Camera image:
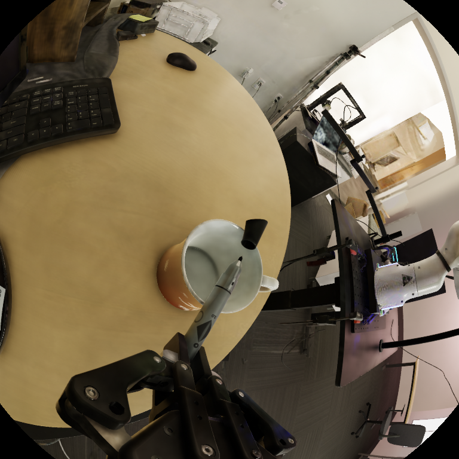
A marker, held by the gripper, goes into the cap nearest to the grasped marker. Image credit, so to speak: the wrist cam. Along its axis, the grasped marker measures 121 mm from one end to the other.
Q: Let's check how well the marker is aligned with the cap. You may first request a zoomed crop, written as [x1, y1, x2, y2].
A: [210, 200, 310, 300]
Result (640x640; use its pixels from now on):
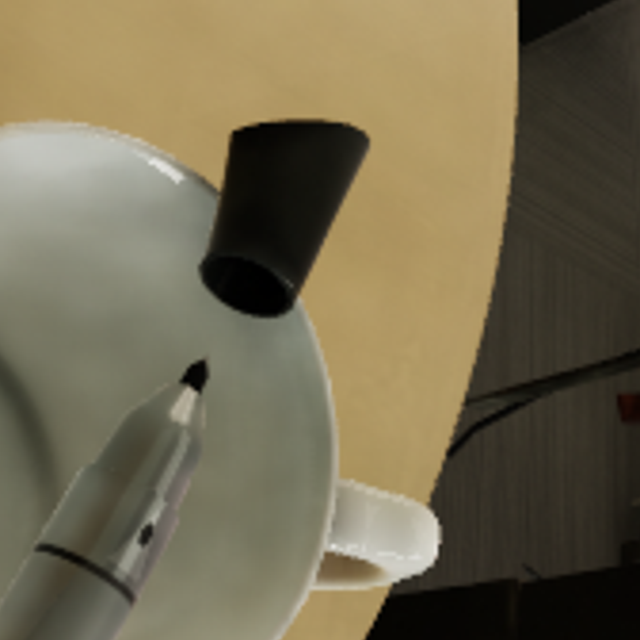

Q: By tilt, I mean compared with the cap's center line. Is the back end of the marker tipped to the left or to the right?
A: left

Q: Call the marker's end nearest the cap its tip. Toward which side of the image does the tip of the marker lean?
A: Right

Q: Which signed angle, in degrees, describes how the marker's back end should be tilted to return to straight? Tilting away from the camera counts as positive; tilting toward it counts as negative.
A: -5.0°

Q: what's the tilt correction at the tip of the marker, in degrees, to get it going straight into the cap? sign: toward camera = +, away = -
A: -5.0°

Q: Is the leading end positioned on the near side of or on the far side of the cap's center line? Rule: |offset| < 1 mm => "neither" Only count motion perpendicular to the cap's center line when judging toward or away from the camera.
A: Near side

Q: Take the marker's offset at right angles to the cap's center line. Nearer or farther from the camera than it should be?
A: nearer

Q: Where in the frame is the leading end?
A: [207, 355]

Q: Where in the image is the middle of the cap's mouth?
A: [246, 286]

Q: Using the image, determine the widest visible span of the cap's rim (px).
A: 89 px

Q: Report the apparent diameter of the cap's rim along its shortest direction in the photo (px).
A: 50 px

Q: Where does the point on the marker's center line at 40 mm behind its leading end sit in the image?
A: [71, 597]

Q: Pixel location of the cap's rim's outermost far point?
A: [235, 308]

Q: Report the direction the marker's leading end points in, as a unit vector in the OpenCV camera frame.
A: [0.47, -0.73, 0.51]

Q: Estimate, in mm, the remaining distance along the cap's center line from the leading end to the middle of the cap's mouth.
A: 20.1 mm

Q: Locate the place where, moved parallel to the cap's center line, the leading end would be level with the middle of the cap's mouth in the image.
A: [258, 251]
